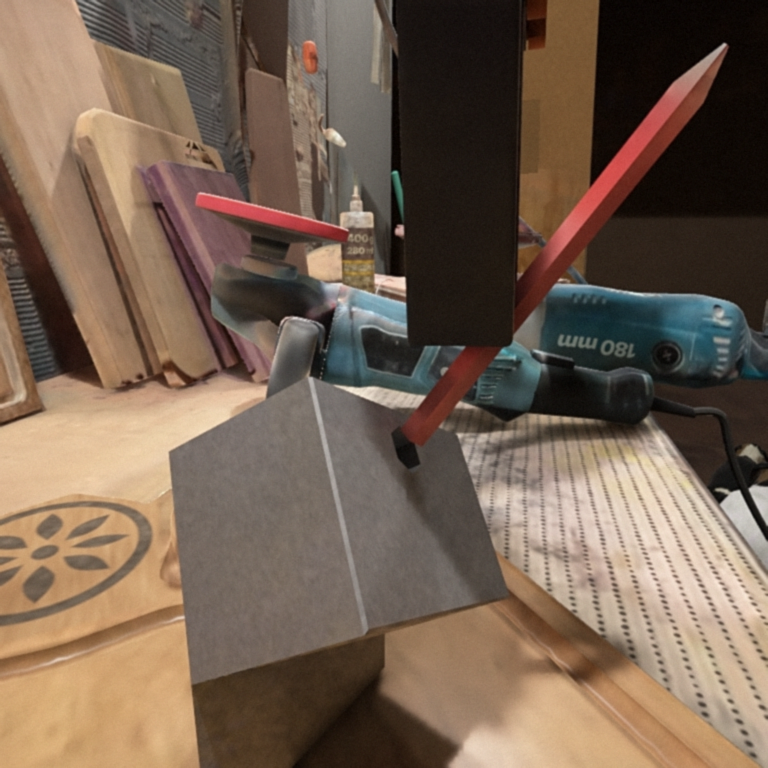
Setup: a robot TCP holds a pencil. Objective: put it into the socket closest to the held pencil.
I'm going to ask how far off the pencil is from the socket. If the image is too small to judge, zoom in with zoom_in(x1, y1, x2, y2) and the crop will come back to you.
zoom_in(360, 310, 550, 500)
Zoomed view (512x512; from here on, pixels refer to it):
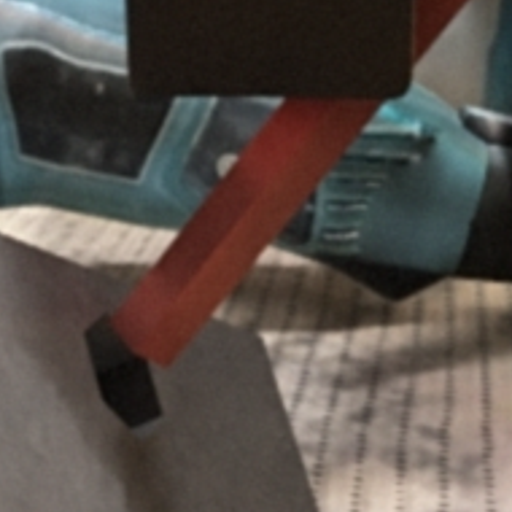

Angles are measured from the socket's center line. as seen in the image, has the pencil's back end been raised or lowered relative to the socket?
it's been raised.

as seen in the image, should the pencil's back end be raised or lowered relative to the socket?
it should be lowered.

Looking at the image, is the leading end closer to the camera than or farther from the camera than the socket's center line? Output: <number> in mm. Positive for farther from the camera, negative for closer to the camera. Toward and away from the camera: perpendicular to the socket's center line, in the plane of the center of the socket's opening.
2

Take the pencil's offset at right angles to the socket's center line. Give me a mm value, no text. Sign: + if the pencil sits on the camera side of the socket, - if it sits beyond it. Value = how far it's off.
-2

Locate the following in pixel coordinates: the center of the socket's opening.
(124, 375)

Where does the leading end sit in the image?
(142, 339)

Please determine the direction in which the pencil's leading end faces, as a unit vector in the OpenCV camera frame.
[-0.57, 0.76, 0.33]

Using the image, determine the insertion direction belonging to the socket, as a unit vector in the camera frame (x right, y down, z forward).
[-0.82, 0.41, 0.39]

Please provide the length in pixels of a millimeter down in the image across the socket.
11.5

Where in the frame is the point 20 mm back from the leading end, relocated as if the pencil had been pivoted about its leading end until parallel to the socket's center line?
(345, 249)

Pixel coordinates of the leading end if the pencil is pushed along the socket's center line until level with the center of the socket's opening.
(123, 347)
